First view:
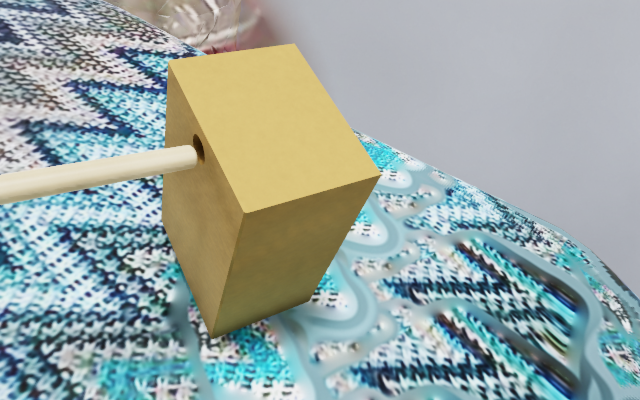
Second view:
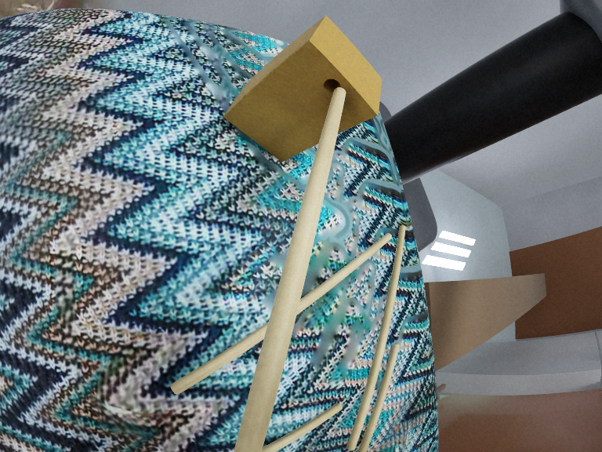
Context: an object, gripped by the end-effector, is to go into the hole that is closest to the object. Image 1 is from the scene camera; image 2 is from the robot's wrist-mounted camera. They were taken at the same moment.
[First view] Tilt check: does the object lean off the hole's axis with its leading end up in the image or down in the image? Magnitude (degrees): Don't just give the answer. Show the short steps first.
Leading end at [194, 155]
30 mm back along its center line: [68, 178]
If it were straight, that would be at [69, 183]
The difference has a component of 5.7 px up in the image
At about 4.42 px/mm, that's 5.7 / 4.42 = 1.3 mm
Its rear end leans asin(1.3 / 30) = 2° that way, so its leading end points down in the image
Answer: 2 deg down
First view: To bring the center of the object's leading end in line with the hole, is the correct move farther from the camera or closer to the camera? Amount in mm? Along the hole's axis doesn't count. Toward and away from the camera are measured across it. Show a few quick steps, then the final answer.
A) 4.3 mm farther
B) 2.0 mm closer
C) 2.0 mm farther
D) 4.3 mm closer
The first view: leading end at [194, 155], hole at [198, 149]
The second view: leading end at [340, 91], hole at [332, 86]
Let g be the gap along the axis, d the offset away from the first view's camera, and s the offset downward in the first view
s ≈ 1.3 mm
In the first view it looks 1.4 mm out along the axis: 0.96 g + 0.28 d = 1.4
In the second view it looks 4.5 mm across the axis (right is positive): -0.94 d + 0.34 s = 4.5
Solving: g = 2.7 mm, d = -4.3 mm
Answer: A
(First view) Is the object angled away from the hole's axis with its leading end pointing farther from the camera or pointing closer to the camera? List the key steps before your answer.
If it were straight, the object would be seen about 74° from end-on
It's seen about 72° from end-on
Its rear end leans 74 - 72 = 2° closer to the camera, so its leading end points farther from the camera
Answer: farther
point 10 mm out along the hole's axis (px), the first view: [161, 157]
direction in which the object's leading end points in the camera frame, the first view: [0.84, -0.21, 0.50]
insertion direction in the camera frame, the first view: [0.85, -0.25, 0.46]
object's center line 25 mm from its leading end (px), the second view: [332, 121]
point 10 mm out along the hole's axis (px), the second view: [328, 96]
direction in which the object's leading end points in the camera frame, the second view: [0.23, -0.85, 0.47]
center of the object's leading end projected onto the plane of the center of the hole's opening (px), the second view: [340, 88]
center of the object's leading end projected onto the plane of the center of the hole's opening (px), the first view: [204, 153]
